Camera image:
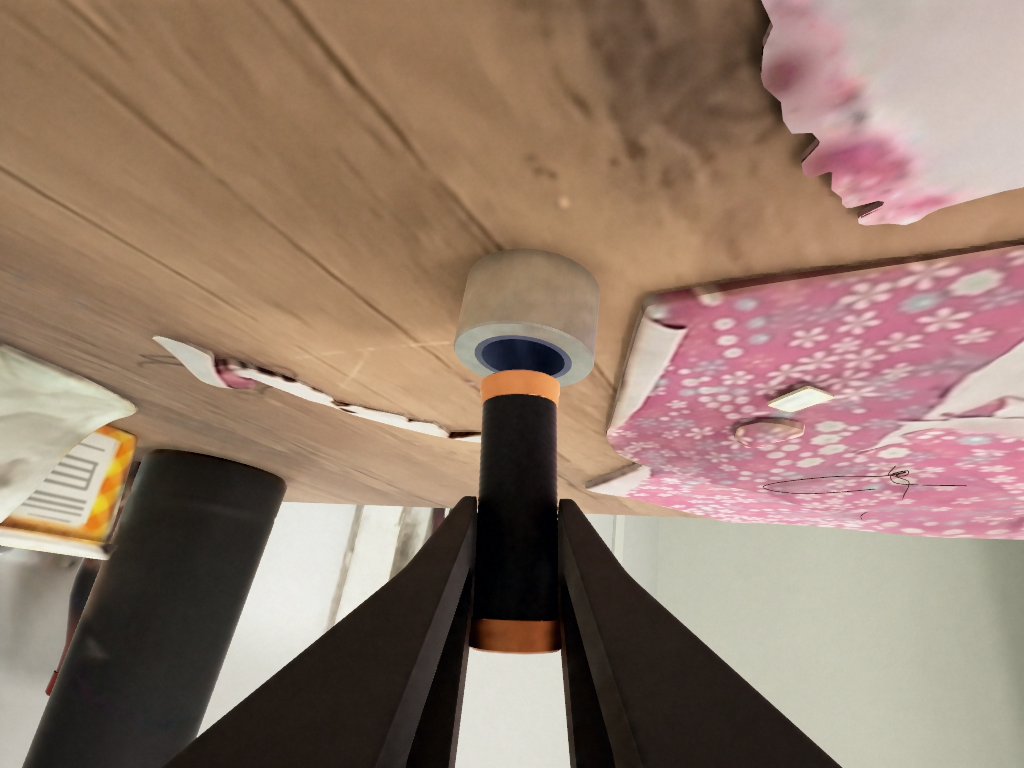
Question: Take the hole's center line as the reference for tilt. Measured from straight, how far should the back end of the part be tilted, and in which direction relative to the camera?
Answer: 3°, toward the camera

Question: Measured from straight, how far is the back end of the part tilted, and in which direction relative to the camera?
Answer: 3°, away from the camera

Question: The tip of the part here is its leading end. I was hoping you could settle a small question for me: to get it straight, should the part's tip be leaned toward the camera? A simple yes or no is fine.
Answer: No

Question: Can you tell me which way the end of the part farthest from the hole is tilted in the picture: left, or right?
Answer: Right

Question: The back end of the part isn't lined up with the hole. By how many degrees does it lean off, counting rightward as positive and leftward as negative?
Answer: +7°

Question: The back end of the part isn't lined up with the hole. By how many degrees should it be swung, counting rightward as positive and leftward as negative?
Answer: -7°
